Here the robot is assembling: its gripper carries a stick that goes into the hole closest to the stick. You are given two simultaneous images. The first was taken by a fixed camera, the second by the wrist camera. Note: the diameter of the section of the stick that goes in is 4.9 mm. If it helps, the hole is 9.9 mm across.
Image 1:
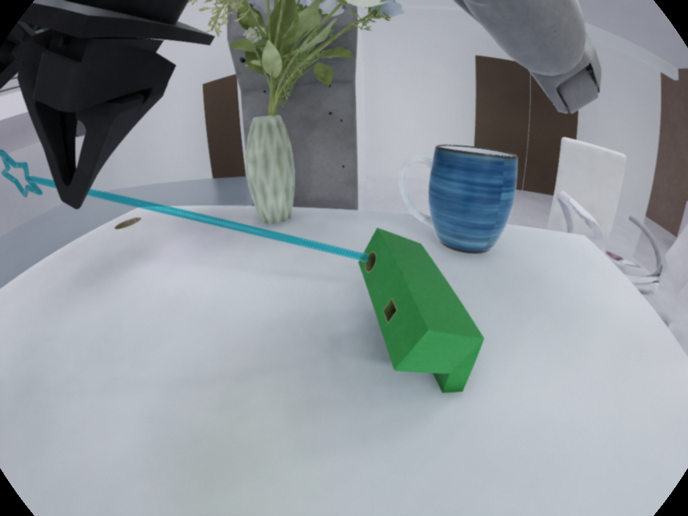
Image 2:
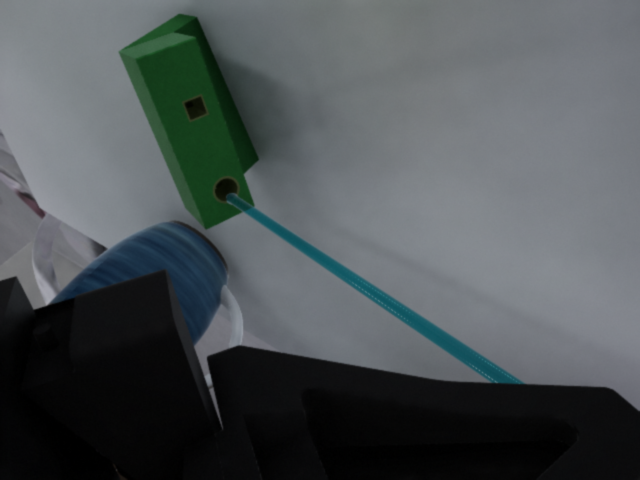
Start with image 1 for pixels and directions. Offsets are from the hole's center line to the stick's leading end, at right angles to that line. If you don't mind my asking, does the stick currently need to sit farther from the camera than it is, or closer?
closer
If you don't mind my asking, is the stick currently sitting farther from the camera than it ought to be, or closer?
farther
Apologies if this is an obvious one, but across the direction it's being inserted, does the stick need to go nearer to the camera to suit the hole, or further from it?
nearer
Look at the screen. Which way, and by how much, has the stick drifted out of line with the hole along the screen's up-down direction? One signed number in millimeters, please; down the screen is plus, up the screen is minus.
-1 mm
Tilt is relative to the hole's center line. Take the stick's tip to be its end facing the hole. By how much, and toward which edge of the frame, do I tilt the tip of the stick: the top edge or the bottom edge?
3° toward the bottom edge
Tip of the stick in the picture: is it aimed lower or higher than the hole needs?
higher
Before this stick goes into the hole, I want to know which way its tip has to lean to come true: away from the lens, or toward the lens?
Away from the lens
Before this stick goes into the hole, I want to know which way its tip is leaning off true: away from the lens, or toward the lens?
Toward the lens
